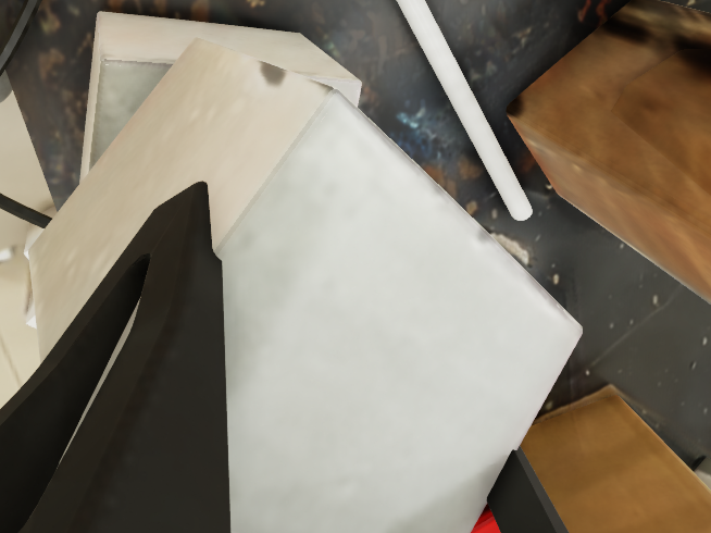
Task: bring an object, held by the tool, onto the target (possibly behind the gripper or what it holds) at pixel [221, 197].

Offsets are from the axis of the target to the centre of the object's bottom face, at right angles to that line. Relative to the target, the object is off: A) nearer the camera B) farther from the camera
A
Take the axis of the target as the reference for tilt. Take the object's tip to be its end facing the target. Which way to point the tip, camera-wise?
Toward the camera.
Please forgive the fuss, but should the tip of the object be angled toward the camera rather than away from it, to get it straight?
Yes
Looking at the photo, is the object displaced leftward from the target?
Yes
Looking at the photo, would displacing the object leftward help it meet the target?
No
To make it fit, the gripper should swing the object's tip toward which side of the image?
Right
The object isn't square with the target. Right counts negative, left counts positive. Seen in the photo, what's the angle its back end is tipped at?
-10°
